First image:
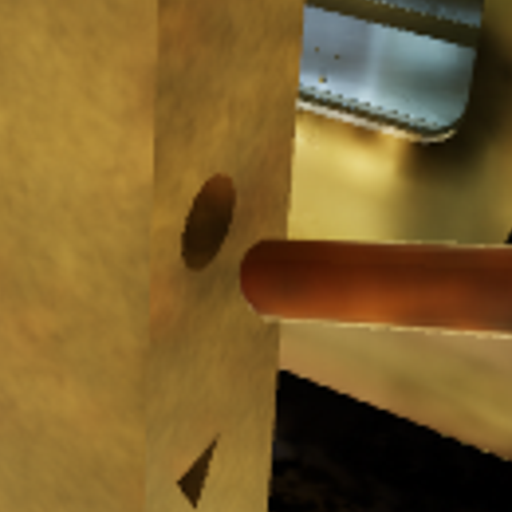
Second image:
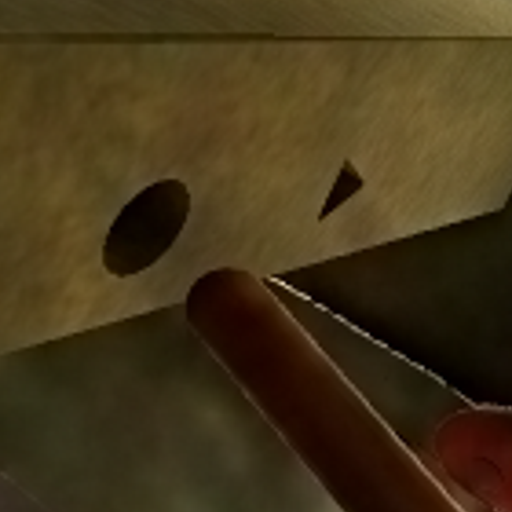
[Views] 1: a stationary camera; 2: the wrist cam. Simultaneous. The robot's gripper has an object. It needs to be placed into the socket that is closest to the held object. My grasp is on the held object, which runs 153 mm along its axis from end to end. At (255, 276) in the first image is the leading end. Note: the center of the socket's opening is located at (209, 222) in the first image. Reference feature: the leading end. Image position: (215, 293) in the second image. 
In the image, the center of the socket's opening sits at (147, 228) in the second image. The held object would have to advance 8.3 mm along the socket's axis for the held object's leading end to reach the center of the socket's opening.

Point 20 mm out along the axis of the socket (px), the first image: (359, 274)
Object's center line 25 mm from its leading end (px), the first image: (452, 285)
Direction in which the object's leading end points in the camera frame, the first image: [-0.85, 0.09, 0.51]
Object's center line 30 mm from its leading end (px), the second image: (375, 483)
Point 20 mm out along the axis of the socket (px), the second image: (295, 340)
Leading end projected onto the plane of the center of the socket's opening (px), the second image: (156, 248)
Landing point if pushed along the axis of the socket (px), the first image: (195, 254)
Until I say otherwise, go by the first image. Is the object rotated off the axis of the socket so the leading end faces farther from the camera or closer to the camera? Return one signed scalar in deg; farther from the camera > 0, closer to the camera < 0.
12
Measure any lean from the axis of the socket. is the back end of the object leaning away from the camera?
no
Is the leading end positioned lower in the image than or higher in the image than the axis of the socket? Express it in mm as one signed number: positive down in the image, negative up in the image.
4.1
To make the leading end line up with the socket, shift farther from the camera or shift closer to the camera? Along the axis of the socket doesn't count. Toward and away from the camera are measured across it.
Farther
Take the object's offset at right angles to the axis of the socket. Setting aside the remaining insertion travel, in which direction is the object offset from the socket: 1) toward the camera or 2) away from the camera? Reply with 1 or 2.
1
